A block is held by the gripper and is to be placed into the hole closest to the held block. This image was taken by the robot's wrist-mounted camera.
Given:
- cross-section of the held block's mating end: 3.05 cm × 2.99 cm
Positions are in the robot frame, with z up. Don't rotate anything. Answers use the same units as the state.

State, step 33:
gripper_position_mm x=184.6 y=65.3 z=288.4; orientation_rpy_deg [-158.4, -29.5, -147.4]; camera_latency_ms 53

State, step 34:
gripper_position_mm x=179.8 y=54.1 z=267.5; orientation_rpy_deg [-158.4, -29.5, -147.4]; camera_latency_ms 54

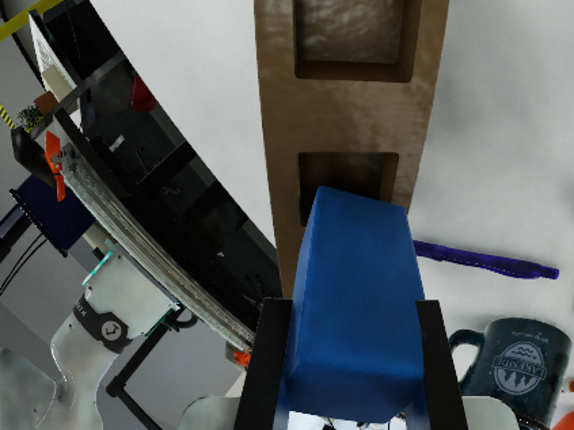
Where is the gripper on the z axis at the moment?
267.5

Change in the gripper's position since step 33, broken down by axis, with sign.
x=-4.8 y=-11.2 z=-20.9

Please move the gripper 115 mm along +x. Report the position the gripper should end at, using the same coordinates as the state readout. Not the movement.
x=294.8 y=54.1 z=267.5

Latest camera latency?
54 ms
